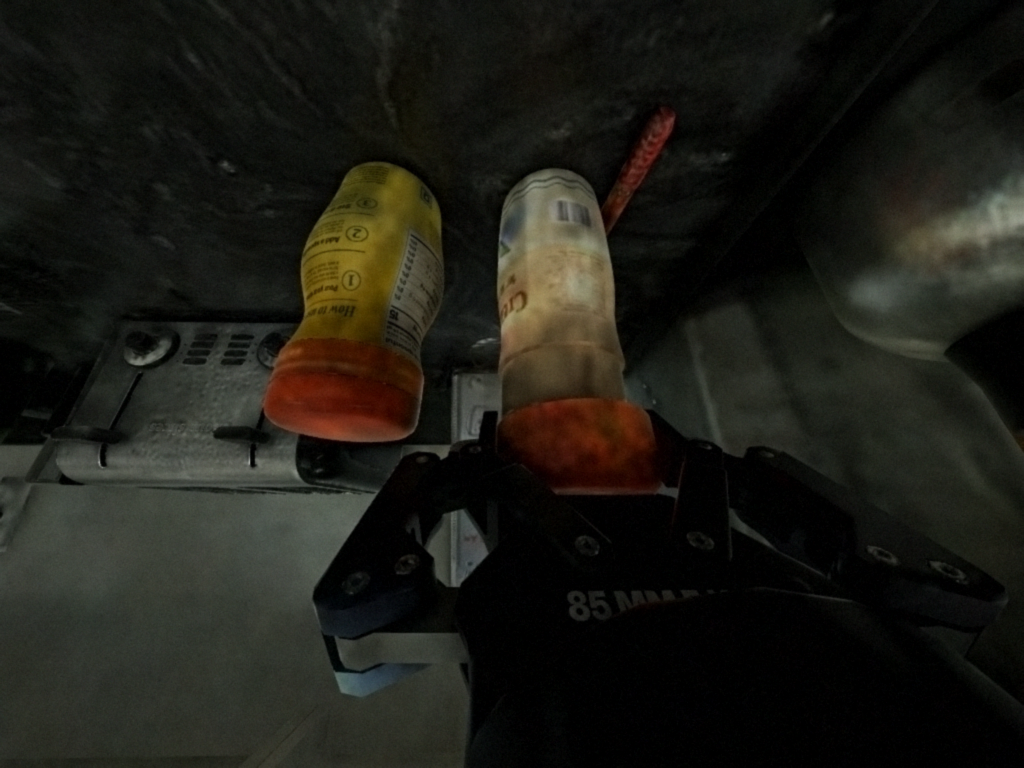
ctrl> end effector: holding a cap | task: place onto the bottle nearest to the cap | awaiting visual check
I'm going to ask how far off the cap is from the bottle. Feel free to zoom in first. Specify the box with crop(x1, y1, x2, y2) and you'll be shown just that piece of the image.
crop(480, 230, 790, 540)
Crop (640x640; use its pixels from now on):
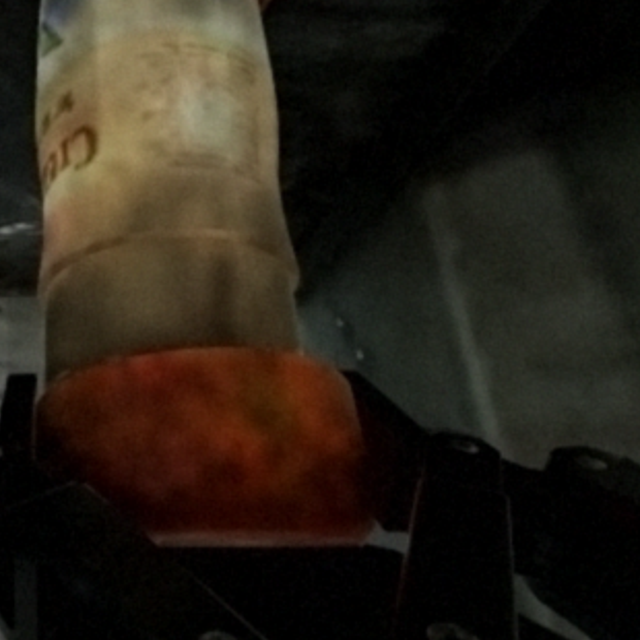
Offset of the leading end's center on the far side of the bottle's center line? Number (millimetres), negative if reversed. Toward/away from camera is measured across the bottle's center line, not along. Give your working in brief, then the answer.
Leading end at [185, 413], bottle at [171, 392]
Gap along the axis ≈ 9.6 mm
Pushed straight on, it lands at [183, 375]
Its miss has a component of 15.7 px closer to the camera
Scale that way ≈ 1.11 px/mm
Offset = 15.7 / 1.11 = 14.1 mm
Answer: -14.1
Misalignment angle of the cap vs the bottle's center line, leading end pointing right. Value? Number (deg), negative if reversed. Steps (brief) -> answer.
Leading end at [185, 413]
20 mm back along its center line: [194, 495]
If it were straight, that would be at [192, 497]
The difference has a component of 2.3 px right
At about 4.39 px/mm, that's 2.3 / 4.39 = 0.5 mm
Its back end leans asin(0.5 / 20) = 1° that way, so its leading end points left
Answer: -1
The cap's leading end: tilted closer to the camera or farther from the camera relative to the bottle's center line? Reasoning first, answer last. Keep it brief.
If it were straight, the cap would be seen about 76° from end-on
It's seen about 70° from end-on
Its back end leans 76 - 70 = 6° closer to the camera, so its leading end points farther from the camera
Answer: farther
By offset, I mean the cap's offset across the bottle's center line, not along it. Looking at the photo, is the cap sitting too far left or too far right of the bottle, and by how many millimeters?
Too far right, 3.2 mm
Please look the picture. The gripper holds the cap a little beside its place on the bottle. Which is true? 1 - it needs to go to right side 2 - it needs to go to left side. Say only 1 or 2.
2
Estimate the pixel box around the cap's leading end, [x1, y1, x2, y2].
[32, 346, 349, 457]
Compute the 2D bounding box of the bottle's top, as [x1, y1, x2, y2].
[44, 348, 305, 422]
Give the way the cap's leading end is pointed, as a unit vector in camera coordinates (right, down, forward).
[-0.01, -0.88, 0.48]
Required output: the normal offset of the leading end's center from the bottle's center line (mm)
14.5 mm
